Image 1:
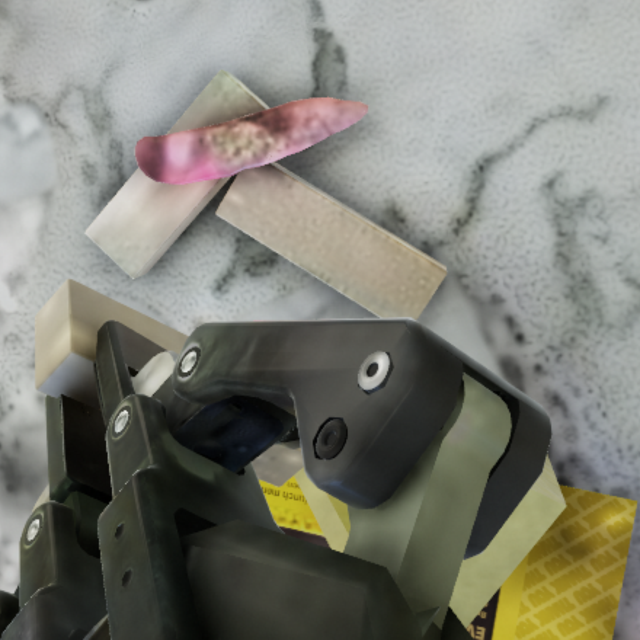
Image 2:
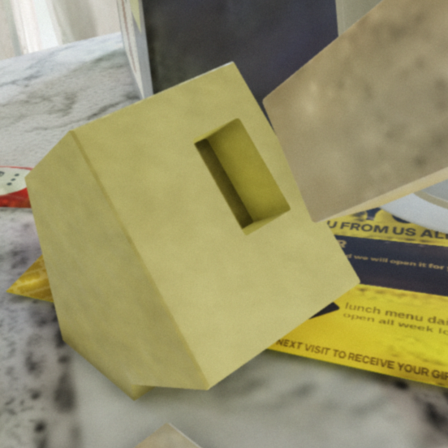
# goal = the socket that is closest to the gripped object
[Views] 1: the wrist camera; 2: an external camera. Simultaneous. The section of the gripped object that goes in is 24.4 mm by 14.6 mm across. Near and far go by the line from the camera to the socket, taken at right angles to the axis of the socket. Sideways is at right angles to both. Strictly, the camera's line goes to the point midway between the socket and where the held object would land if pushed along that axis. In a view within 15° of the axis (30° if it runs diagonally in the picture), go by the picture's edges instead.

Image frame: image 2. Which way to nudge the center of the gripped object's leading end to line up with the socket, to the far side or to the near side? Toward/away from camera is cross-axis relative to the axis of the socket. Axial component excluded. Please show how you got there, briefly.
Image 2: leading end at [317, 153], socket at [242, 174]
Image 1: leading end at [287, 436], socket at [355, 497]
Let g be the gap along the axis, d the offset away from image 2's camera, and s the offset downward in image 2
s ≈ 2.4 mm
In image 2 it looks 13.3 mm out along the axis: 0.64 g + 0.77 d - 0.01 s = 13.3
In image 1 it looks -8.1 mm across the axis (down is positive): 0.87 d - 0.49 s = -8.1
Solving: g = 30.4 mm, d = -8.0 mm
=> far side
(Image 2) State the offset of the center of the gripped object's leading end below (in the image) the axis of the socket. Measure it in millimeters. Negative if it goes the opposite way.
2.4
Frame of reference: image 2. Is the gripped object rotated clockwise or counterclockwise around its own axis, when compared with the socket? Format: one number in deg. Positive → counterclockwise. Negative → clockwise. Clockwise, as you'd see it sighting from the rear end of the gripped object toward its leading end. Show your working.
Across its leading end, its midline runs from [291, 94] to [344, 216]
Matched to the socket, that would run from [279, 98] to [356, 211]
So it's rolled about 14° clockwise
=> -14
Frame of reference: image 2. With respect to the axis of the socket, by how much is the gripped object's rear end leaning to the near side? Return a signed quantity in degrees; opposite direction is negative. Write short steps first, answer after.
Leading end at [317, 153]
20 mm back along its center line: [402, 103]
If it were straight, that would be at [413, 110]
The difference has a component of 4.6 px to the near side
At about 4.57 px/mm, that's 4.6 / 4.57 = 1.0 mm
Its rear end leans asin(1.0 / 20) = 3° that way, so its leading end points to the far side
=> 3
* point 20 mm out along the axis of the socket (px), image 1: [301, 475]
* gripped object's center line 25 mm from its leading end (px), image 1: [218, 405]
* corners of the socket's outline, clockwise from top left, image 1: [353, 450], [389, 507], [356, 549], [323, 489]
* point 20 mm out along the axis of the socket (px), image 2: [302, 146]
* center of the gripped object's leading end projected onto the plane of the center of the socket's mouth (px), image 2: [221, 196]
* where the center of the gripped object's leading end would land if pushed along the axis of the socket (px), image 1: [368, 471]
